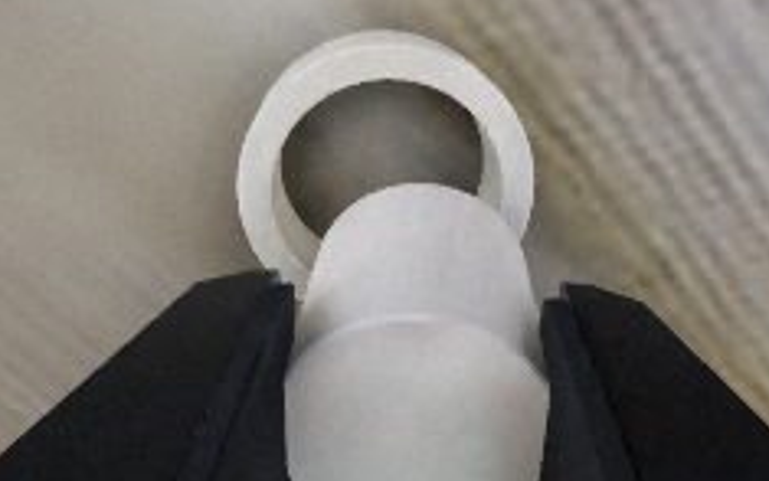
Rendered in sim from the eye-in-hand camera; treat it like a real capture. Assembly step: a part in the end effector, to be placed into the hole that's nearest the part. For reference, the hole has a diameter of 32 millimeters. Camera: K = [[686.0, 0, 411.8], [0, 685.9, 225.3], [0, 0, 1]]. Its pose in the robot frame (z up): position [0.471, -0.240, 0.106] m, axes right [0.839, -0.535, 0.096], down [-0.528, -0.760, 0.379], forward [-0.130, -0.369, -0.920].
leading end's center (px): x=420, y=278
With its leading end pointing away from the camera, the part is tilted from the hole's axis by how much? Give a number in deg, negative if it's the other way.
-3
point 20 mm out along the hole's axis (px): x=400, y=256
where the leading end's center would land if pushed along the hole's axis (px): x=417, y=264
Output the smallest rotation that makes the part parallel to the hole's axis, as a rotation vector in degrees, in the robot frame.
[0, 8, 0]
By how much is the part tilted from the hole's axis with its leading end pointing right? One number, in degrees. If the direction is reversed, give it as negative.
8
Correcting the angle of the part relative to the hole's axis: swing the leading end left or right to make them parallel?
left
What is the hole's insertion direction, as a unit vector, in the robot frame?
[0.00, 0.00, -1.00]
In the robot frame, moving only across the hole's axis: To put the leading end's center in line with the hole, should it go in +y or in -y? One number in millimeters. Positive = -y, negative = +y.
-11
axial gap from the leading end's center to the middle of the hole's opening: 5 mm
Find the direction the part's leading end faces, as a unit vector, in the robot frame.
[0.15, -0.01, -0.99]
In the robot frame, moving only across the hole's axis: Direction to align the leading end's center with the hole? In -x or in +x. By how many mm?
2 mm +x
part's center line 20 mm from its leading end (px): x=416, y=369
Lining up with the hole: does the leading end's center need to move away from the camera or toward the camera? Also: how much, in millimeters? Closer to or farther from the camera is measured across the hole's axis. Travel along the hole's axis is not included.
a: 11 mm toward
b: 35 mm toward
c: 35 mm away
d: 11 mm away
a
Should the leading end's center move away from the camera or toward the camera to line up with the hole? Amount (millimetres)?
11 mm toward
